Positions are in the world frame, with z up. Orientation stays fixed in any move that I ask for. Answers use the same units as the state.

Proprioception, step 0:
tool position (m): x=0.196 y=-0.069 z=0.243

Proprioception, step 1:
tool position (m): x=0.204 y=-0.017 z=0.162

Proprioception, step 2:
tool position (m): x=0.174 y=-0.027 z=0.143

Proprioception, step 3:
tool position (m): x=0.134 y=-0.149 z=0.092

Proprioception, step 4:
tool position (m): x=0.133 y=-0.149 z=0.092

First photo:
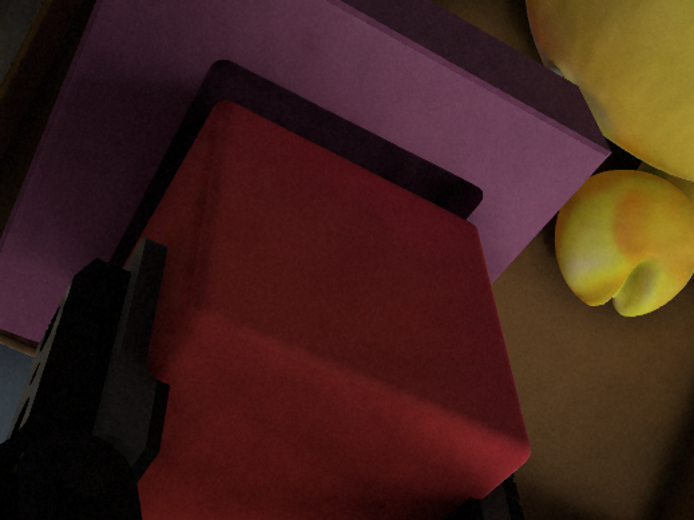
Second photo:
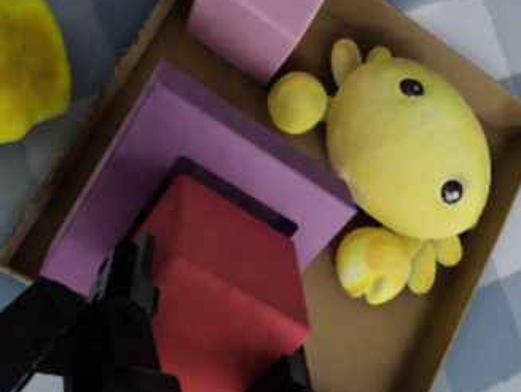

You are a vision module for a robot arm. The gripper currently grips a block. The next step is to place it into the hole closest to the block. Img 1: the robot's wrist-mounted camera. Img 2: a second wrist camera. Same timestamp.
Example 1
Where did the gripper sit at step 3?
x=0.134 y=-0.149 z=0.092
